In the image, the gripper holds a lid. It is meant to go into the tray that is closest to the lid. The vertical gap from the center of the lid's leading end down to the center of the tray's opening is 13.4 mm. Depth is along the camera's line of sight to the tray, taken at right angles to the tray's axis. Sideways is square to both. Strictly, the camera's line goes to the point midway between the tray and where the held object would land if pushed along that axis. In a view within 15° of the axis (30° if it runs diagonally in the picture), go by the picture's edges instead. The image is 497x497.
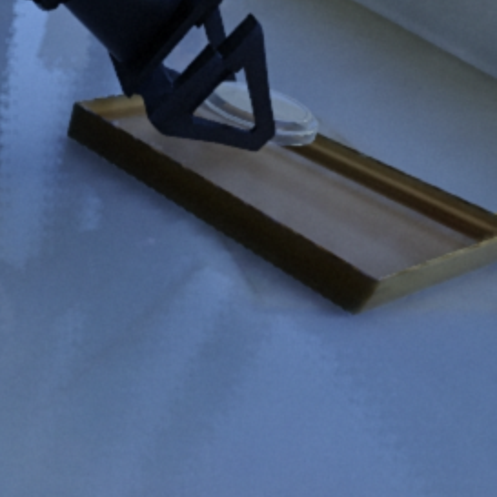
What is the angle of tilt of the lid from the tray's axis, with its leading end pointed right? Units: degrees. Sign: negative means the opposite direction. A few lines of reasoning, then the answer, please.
Leading end at [252, 118]
10 mm back along its center line: [261, 102]
If it were straight, that would be at [259, 101]
The difference has a component of 1.6 px right
At about 1.51 px/mm, that's 1.6 / 1.51 = 1.1 mm
Its top leans asin(1.1 / 10) = 6° that way, so its leading end points left
Final answer: -6

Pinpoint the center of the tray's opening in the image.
[269, 158]

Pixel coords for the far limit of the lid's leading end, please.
[260, 101]

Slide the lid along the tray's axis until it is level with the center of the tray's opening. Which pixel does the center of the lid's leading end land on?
[244, 138]
